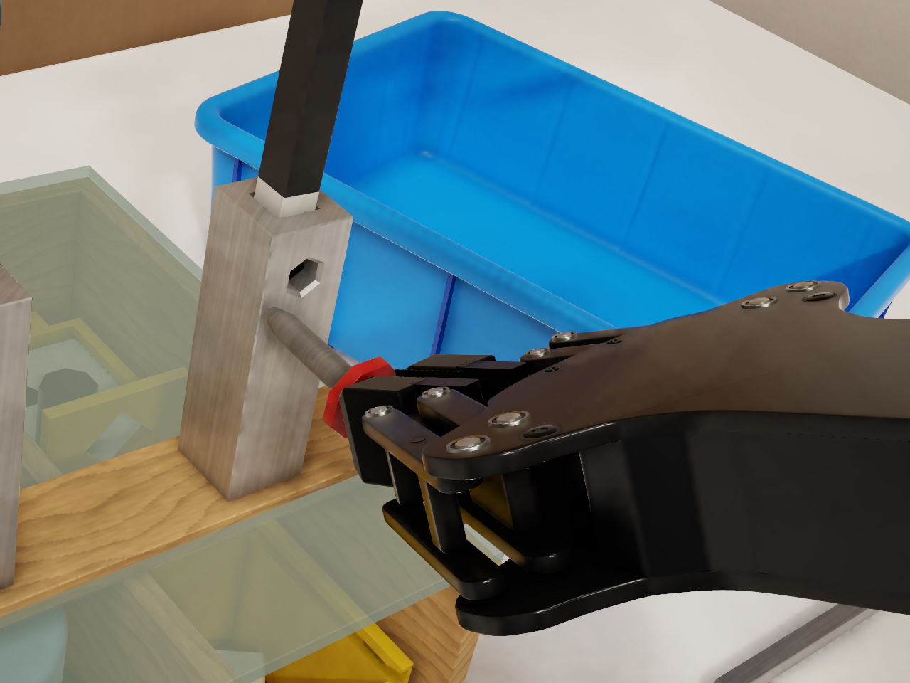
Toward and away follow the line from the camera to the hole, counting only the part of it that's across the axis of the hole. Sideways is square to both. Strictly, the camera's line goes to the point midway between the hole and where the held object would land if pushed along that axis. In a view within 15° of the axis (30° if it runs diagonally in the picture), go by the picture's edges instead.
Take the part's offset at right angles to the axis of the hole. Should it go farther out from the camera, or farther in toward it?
Farther out from the camera, 2.2 mm.
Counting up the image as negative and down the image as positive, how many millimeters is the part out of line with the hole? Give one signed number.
+9.8 mm
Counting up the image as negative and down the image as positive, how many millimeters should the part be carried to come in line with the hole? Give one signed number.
-9.8 mm
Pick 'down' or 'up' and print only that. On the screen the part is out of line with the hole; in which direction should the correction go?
up
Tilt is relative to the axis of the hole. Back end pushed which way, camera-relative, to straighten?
Toward the camera.
